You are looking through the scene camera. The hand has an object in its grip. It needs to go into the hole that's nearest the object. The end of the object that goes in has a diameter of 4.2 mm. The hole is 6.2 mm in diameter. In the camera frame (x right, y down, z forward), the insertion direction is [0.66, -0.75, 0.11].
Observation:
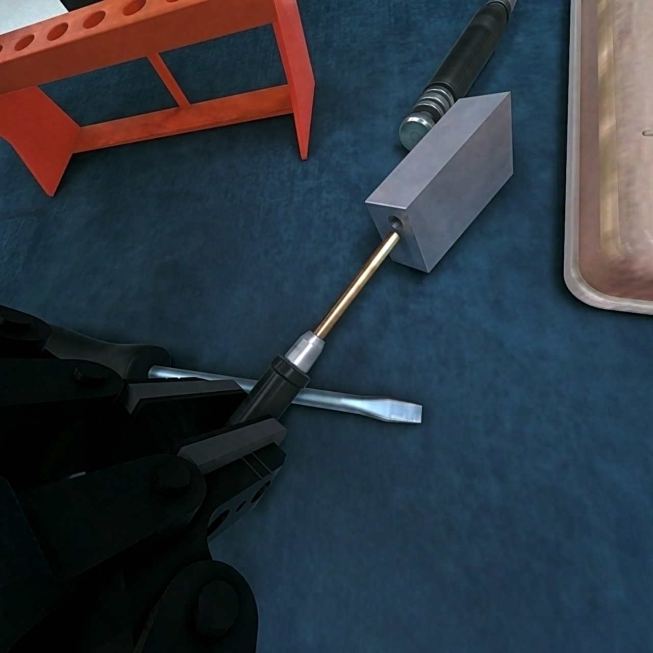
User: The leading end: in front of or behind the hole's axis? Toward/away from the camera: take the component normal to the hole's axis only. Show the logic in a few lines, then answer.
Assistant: Leading end at (396, 233), hole at (395, 222)
Gap along the axis ≈ 1.3 mm
Pushed straight in, it lands at (398, 230)
Its miss has a component of 3.7 px away from the viewer
Scale that way ≈ 1.55 px/mm
Offset = 3.7 / 1.55 = 2.4 mm
Answer: Behind

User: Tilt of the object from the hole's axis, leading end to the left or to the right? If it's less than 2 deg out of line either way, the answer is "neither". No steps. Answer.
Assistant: Left

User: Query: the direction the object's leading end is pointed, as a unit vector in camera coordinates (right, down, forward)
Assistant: [0.61, -0.79, 0.09]
